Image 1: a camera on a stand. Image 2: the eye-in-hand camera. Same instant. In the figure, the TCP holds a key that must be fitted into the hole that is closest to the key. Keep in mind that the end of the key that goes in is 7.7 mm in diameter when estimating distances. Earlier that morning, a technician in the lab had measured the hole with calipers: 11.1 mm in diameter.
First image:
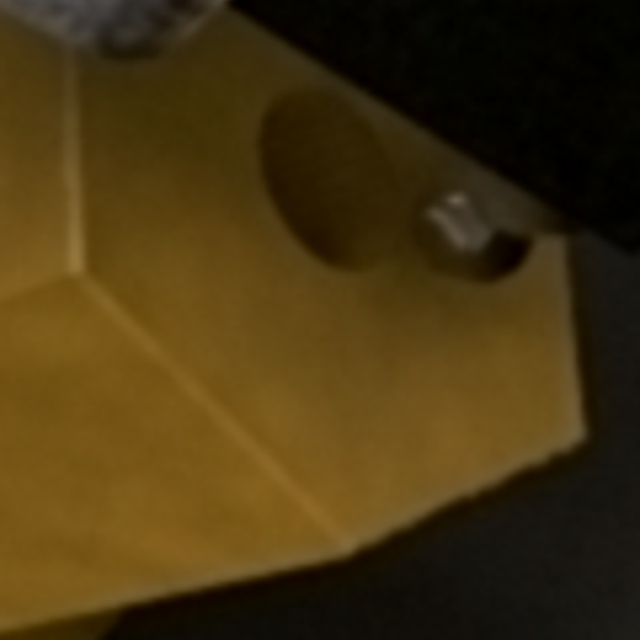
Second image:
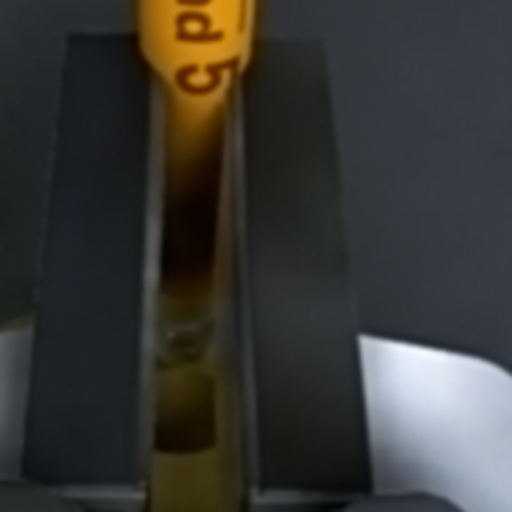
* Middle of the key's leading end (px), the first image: (444, 244)
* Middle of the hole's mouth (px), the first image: (331, 179)
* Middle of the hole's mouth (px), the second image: (178, 410)
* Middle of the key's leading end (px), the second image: (182, 344)
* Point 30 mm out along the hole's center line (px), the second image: (190, 116)
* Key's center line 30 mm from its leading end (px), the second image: (191, 104)
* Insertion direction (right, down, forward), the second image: [0.00, 0.78, 0.62]
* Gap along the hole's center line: 3 mm
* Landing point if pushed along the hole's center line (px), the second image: (181, 364)
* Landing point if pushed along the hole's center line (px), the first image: (404, 257)

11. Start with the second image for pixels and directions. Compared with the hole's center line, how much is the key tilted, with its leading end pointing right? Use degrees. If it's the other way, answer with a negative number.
0

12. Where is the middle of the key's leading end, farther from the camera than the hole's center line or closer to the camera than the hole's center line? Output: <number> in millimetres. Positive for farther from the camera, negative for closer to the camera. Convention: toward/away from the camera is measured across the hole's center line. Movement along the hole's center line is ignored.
6

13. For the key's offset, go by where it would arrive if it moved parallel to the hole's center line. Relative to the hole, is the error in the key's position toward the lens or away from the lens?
Away from the lens

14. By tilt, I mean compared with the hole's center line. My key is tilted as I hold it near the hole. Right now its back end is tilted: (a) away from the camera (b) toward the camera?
b

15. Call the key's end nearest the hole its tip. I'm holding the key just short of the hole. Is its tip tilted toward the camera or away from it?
Away from the camera.

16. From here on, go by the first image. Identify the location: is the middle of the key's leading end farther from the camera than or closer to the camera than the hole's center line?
Farther

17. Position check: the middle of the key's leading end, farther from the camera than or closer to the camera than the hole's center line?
Farther
